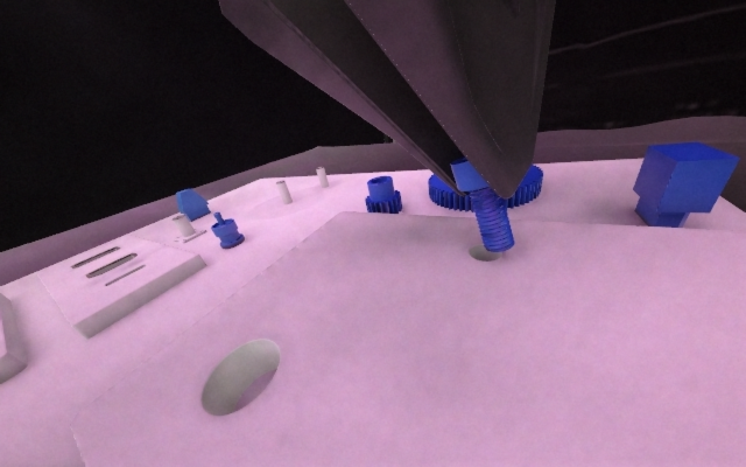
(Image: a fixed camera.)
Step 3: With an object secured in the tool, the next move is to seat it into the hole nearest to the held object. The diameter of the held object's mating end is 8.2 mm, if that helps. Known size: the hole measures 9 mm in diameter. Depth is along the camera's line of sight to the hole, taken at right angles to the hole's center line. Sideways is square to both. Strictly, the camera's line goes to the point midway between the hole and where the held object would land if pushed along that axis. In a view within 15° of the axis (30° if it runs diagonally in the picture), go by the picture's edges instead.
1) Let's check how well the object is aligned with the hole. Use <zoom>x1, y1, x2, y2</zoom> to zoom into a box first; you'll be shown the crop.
<zoom>440, 130, 600, 290</zoom>
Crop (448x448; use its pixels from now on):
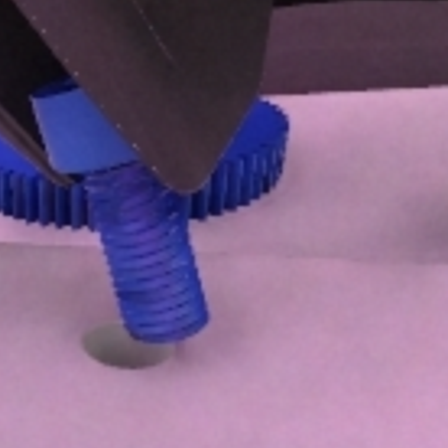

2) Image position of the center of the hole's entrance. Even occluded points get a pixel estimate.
(126, 342)

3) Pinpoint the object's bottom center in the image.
(166, 324)

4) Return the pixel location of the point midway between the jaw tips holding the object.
(148, 141)

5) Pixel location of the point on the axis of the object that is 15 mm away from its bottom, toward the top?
(130, 195)

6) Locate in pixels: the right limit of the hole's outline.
(173, 345)

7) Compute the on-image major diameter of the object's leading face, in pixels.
85

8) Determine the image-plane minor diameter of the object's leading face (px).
36

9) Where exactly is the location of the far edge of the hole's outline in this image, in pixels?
(129, 319)

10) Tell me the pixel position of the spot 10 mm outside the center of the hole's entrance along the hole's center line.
(129, 263)

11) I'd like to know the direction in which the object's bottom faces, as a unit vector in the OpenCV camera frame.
[0.40, 0.88, 0.28]

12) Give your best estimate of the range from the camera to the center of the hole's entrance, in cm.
8.2 cm

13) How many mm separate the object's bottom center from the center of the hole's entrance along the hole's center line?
2.9 mm

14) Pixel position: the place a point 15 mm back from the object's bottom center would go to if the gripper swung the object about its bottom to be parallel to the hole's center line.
(176, 194)

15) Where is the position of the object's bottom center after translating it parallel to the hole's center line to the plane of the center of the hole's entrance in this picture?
(165, 345)

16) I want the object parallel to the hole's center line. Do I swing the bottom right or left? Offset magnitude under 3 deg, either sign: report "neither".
Left

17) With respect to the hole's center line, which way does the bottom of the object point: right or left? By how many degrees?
16 deg right

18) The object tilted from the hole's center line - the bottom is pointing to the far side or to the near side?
Near side

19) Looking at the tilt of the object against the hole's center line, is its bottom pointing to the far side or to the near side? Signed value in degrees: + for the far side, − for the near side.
-5

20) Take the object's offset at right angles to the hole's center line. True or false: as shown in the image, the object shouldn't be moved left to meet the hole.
False

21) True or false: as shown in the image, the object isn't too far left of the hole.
True
